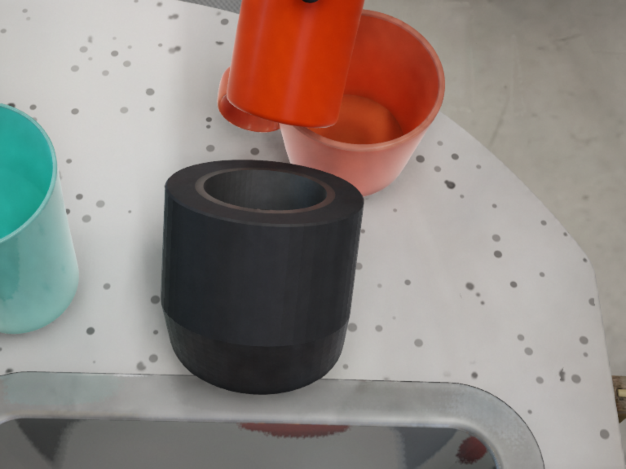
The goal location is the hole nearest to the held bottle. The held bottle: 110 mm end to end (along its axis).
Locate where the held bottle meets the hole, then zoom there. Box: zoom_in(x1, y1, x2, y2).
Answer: zoom_in(50, 0, 410, 360)
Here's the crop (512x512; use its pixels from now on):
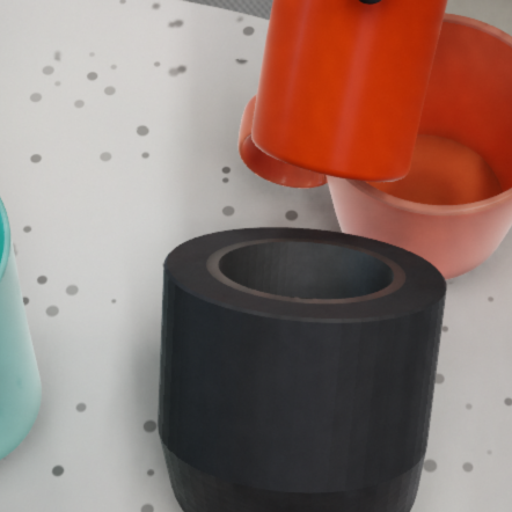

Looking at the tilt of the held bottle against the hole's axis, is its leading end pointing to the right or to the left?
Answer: Left

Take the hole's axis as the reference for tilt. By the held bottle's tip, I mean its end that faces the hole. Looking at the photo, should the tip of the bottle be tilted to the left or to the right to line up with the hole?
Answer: To the right.

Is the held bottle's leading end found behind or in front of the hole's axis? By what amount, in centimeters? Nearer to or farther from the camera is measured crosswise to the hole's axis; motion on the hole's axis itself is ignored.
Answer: 1.7 cm behind

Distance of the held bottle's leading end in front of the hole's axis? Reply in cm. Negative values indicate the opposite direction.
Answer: -1.7
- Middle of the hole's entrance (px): (306, 268)
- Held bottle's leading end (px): (329, 158)
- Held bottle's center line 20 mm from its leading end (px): (350, 64)
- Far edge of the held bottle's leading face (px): (329, 141)
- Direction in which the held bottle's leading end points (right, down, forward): [-0.23, 0.91, 0.33]
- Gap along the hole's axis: 1.9 cm
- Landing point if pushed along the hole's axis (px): (321, 244)
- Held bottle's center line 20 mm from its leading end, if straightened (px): (337, 63)
